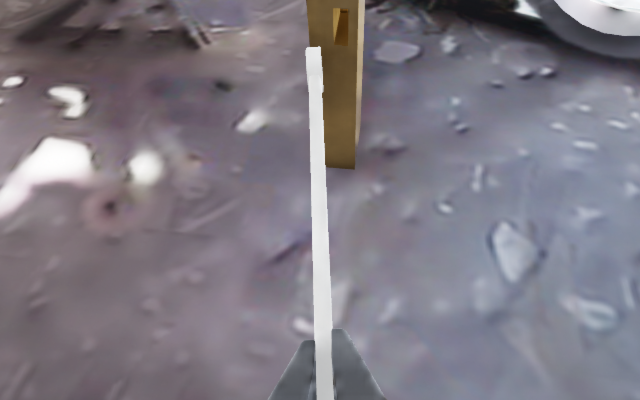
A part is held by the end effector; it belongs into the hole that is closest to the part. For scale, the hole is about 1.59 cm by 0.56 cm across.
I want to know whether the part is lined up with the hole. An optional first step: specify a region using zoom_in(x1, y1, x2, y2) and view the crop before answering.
zoom_in(190, 0, 410, 220)
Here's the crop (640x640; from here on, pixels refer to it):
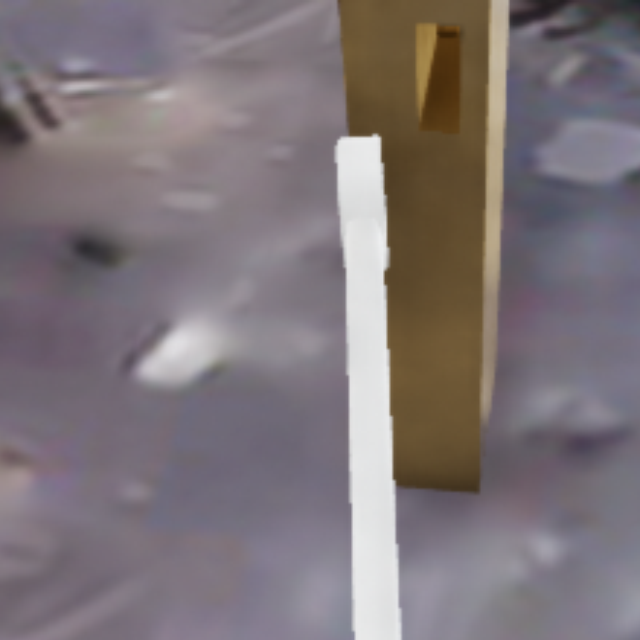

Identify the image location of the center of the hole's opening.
(438, 80)

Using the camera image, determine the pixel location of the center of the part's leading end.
(361, 163)

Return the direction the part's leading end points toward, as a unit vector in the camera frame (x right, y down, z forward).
[-0.03, -0.83, 0.56]

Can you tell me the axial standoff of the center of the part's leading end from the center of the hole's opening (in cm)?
1.6

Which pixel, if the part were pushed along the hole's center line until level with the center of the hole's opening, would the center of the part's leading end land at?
(380, 80)

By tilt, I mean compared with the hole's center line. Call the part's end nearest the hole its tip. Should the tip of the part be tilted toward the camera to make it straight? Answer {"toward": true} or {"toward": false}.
{"toward": true}

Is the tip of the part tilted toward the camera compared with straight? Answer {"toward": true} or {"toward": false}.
{"toward": false}

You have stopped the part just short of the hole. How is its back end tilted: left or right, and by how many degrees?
Right, 10°

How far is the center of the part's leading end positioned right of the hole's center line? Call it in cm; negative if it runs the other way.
-0.7

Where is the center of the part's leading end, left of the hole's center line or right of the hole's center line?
left

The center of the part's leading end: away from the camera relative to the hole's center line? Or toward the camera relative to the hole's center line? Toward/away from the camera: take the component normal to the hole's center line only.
away

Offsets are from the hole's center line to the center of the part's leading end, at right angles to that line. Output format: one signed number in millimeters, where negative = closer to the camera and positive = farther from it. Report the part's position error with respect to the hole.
2
